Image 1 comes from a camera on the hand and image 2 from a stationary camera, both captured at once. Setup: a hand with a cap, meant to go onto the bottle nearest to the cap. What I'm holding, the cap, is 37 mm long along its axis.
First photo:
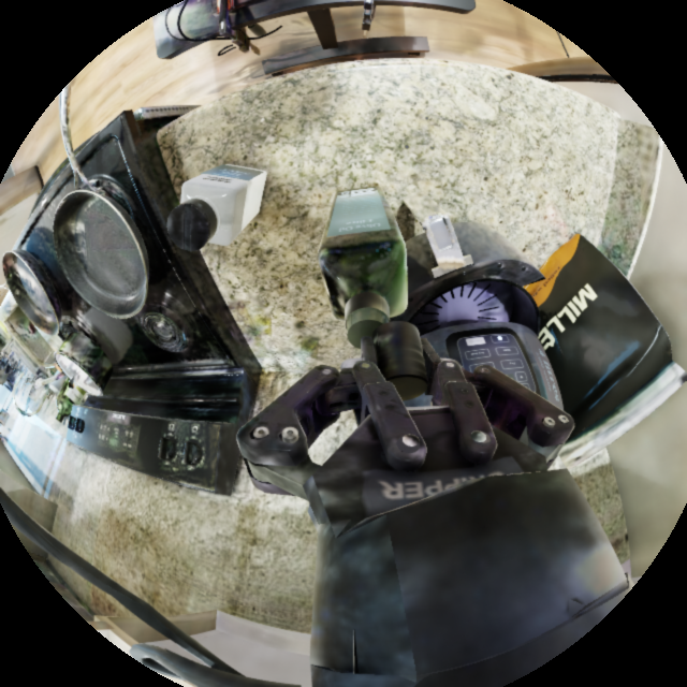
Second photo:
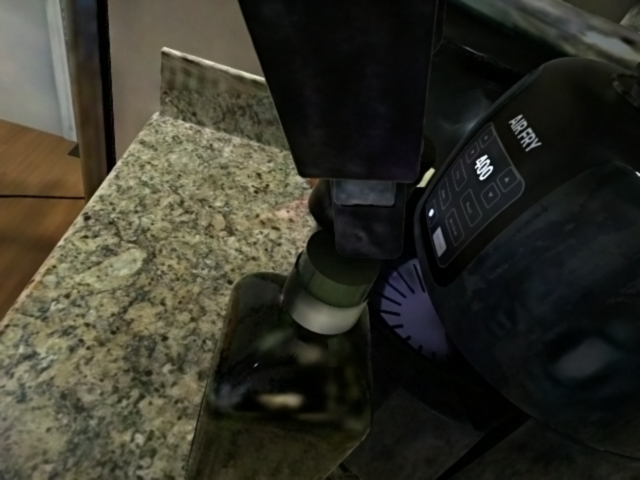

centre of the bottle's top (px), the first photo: (368, 335)
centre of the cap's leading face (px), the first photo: (395, 337)
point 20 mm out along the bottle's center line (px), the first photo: (369, 359)
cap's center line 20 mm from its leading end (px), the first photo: (398, 363)
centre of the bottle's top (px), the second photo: (343, 255)
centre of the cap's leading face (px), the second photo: (345, 214)
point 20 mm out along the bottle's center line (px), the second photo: (364, 214)
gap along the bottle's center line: 4 mm
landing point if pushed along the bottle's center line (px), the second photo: (342, 222)
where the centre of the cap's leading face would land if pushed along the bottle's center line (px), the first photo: (394, 332)

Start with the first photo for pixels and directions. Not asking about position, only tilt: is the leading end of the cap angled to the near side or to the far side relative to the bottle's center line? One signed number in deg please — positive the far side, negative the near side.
-6

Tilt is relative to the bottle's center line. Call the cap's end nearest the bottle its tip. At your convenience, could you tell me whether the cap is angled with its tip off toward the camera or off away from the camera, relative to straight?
Toward

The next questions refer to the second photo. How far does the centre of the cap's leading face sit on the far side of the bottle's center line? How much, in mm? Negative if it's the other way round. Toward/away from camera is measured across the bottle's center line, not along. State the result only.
+16

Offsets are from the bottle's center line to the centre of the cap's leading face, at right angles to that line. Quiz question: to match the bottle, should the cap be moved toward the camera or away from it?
Toward it
